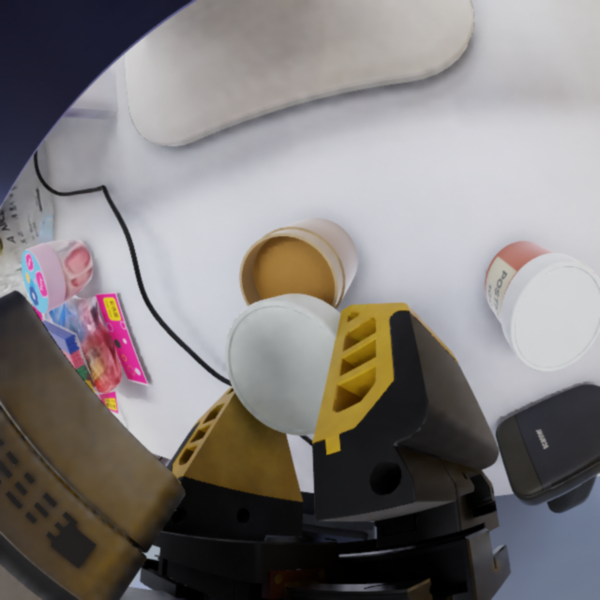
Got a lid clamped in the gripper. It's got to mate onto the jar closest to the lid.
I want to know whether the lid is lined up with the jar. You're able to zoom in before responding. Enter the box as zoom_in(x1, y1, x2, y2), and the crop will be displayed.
zoom_in(100, 150, 410, 460)
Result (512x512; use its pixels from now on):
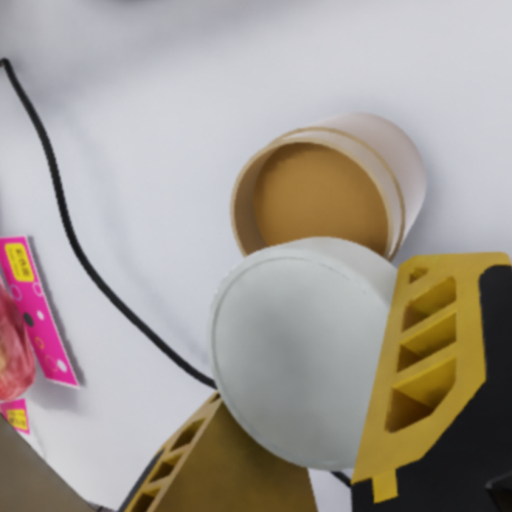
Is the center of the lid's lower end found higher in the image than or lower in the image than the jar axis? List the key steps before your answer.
Leading end at (329, 346), jar at (306, 223)
Gap along the axis ≈ 23.5 mm
Pushed straight on, it lands at (355, 303)
Its miss has a component of 73.7 px toward the bottom of the picture
Scale that way ≈ 3.27 px/mm
Offset = 73.7 / 3.27 = 22.5 mm
Answer: Lower
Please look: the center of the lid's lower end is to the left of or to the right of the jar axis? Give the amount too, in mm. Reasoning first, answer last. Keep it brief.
Leading end at (329, 346), jar at (306, 223)
Gap along the axis ≈ 23.5 mm
Pushed straight on, it lands at (355, 303)
Its miss has a component of 49.0 px to the right
Scale that way ≈ 3.43 px/mm
Offset = 49.0 / 3.43 = 14.3 mm
Answer: Right, 14.3 mm
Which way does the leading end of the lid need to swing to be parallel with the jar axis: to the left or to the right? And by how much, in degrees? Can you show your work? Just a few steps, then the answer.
Leading end at (329, 346)
10 mm back along its center line: (308, 360)
If it were straight, that would be at (315, 369)
The difference has a component of 6.9 px to the left
At about 4.19 px/mm, that's 6.9 / 4.19 = 1.6 mm
Its tail end leans asin(1.6 / 10) = 9° that way, so its leading end points to the right
Answer: Left, 9°
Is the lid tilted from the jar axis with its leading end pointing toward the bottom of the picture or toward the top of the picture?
Down
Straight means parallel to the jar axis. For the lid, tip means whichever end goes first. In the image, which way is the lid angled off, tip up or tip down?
Tip down
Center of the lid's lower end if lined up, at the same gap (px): (271, 254)
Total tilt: 15°
